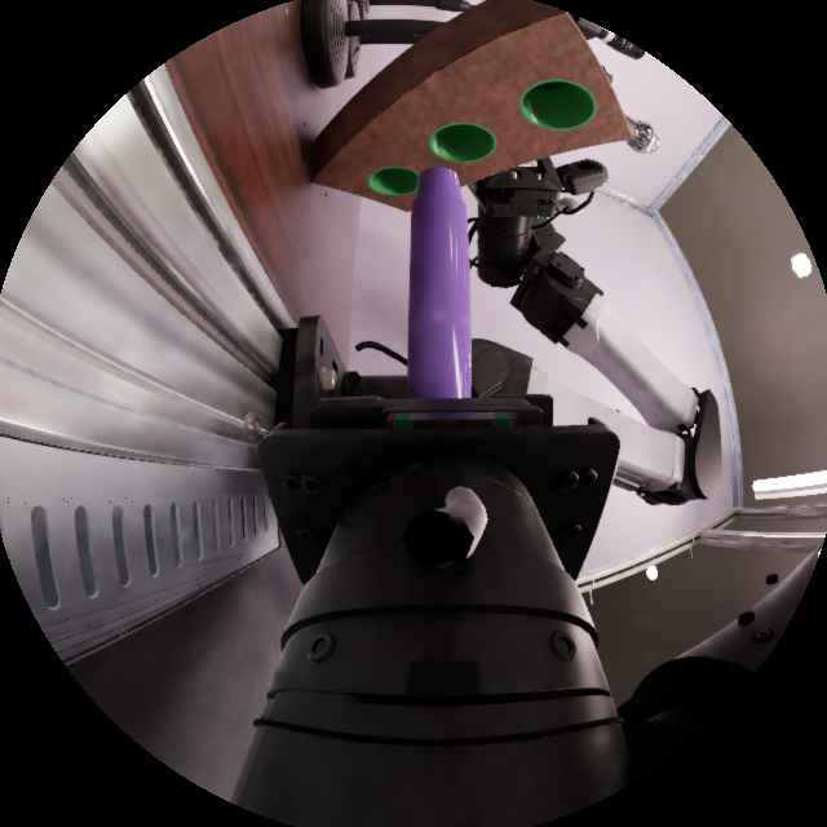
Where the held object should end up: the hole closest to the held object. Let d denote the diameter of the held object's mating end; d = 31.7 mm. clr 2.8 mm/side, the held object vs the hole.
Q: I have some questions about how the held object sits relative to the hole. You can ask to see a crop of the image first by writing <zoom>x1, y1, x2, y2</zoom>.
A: <zoom>250, 120, 570, 440</zoom>
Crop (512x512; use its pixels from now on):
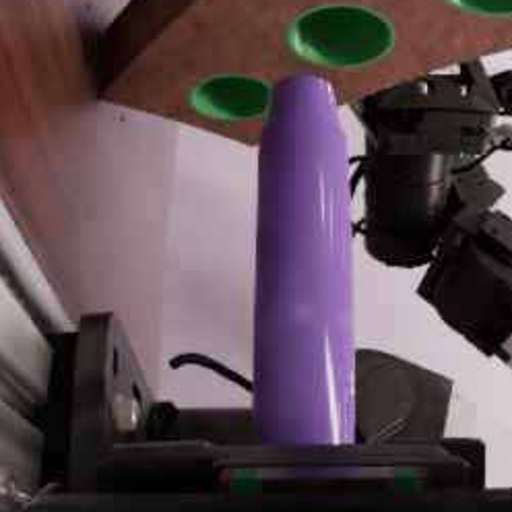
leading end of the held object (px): (301, 91)
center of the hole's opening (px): (341, 38)
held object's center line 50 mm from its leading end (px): (303, 203)
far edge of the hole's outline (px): (341, 65)
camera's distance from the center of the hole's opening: 20.3 cm
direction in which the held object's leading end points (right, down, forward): [0.01, -0.99, -0.16]
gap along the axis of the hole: 21.4 mm
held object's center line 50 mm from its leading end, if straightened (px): (306, 204)
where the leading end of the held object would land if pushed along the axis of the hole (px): (299, 51)
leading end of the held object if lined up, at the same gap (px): (345, 78)
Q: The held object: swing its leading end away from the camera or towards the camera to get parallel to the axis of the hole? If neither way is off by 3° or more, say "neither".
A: neither
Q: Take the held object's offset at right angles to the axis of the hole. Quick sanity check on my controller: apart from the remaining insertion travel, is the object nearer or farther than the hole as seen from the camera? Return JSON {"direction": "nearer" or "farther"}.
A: {"direction": "farther"}
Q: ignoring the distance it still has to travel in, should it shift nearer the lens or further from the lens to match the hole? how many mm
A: nearer the lens, 8.0 mm
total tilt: 2°
